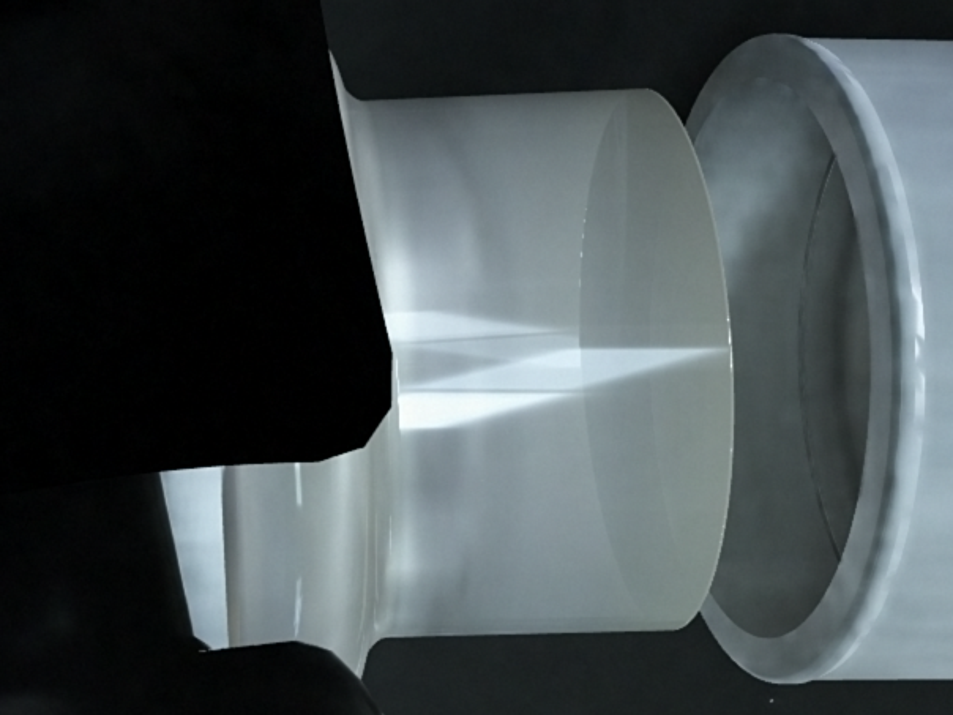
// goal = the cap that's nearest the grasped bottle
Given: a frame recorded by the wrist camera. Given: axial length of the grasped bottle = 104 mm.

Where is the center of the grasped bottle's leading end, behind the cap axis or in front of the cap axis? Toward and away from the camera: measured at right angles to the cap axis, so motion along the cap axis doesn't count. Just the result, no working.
Behind
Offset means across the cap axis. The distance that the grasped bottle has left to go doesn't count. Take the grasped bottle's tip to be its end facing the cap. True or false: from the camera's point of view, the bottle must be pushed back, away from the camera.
False
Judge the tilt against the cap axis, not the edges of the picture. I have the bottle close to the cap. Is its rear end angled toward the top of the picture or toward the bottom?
Bottom
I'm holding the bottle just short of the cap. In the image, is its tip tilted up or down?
Up
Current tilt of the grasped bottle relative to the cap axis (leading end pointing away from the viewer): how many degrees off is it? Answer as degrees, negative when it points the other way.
-1.6
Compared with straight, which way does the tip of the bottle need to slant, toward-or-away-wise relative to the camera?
Away from the camera
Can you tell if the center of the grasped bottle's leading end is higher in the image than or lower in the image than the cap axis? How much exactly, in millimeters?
0 mm
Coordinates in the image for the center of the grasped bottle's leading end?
(644, 356)
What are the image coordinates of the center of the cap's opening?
(745, 354)
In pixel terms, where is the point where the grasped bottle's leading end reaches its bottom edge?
(659, 625)
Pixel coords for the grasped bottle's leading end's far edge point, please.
(582, 356)
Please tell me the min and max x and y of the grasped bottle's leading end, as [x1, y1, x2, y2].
[581, 89, 735, 629]
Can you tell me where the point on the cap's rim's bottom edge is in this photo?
(749, 634)
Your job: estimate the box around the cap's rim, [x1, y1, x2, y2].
[659, 77, 872, 635]
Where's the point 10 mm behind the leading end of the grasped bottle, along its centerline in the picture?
(491, 362)
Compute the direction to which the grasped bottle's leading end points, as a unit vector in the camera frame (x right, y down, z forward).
[1.00, -0.04, -0.05]
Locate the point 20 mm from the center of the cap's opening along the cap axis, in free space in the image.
(429, 353)
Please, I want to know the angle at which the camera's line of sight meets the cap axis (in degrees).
69.6°
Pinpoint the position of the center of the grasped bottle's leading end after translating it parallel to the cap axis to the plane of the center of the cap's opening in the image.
(729, 357)
